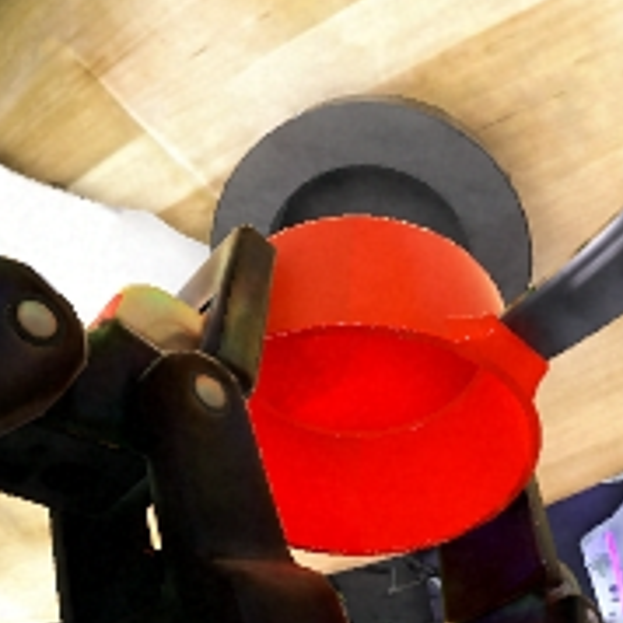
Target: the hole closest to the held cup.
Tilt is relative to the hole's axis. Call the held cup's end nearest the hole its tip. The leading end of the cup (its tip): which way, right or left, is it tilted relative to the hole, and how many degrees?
Left, 10°

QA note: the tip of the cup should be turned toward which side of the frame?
Right

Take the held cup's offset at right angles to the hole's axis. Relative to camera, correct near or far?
Far

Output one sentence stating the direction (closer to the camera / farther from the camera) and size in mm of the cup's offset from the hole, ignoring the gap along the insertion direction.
The cup is 13.6 mm closer to the camera.

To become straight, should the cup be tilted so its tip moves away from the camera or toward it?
It should be tilted so its tip moves away from the camera.

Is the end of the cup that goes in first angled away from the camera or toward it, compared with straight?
toward
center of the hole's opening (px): (366, 267)
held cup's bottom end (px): (357, 340)
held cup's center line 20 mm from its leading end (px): (356, 414)
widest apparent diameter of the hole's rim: 208 px
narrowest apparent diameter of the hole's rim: 191 px
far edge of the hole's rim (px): (340, 354)
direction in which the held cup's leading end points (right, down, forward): [0.02, -0.54, 0.84]
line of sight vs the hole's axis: 23°

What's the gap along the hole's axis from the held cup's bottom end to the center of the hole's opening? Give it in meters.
Can't tell exactly at this size: roughly 0.0590 to 0.0800 m. A closer look would help.
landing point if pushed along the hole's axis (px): (388, 230)
